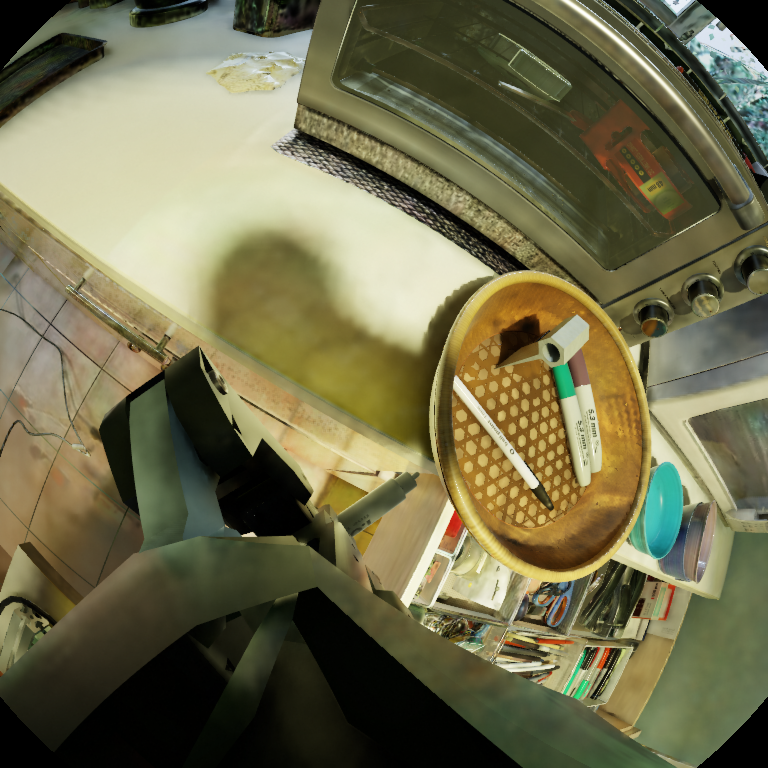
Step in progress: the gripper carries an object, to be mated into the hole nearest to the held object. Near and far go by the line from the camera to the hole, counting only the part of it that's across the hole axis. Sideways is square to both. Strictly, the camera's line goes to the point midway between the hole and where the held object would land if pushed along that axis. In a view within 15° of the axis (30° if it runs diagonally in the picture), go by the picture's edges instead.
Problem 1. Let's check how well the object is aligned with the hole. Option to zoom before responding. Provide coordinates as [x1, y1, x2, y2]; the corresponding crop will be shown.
[260, 240, 630, 610]
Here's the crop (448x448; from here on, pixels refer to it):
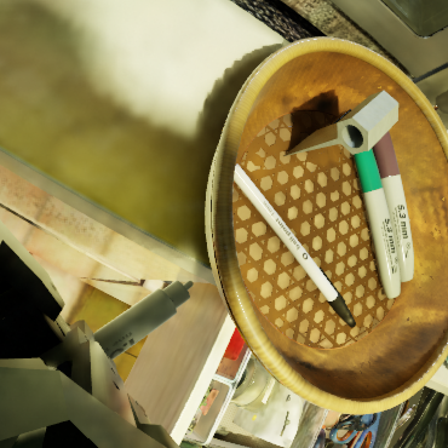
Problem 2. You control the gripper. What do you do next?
Tilt the object's tail end 2 degrees further from the camera, pivoting on its leading end. Shift the object 4.2 mm toward the top of the picture and 6.1 mm further from the camera. Then push it straight in.
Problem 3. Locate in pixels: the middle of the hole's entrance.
[352, 136]
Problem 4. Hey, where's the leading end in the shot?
[192, 282]
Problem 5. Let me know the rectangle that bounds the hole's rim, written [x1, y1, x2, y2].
[341, 124, 363, 148]
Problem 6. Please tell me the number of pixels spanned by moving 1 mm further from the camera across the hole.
1.3
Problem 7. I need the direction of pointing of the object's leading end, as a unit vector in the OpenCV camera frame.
[0.79, -0.45, 0.41]
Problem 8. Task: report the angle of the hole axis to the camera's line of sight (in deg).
42 degrees
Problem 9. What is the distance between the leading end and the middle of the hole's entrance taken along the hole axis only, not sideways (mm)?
129.4 mm
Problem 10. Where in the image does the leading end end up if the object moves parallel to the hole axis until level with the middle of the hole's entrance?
[363, 136]
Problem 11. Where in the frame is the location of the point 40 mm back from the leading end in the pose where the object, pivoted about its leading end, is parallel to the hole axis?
[110, 342]
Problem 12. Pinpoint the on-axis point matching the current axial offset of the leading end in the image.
[182, 276]
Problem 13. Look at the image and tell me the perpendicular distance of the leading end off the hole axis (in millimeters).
7.4 mm
